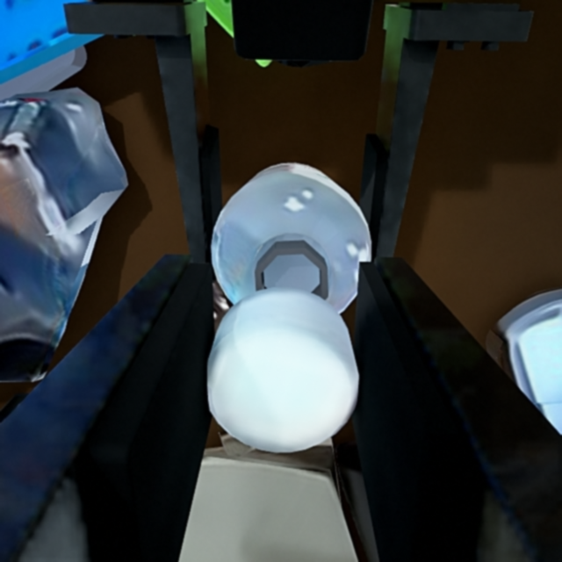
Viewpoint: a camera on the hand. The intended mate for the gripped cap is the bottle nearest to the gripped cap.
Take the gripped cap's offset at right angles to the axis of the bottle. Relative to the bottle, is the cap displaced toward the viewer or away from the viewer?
Away from the viewer

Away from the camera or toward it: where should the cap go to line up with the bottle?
Toward it

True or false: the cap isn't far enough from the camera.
False

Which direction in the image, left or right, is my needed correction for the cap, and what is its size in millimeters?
Right, 2 mm

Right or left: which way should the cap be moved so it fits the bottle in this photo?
right

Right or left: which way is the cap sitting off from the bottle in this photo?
left

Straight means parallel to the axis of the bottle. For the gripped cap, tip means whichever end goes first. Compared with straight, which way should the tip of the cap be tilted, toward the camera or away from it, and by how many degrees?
Away from the camera, 5°

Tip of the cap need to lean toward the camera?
No

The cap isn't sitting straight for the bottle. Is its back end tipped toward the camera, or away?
Away
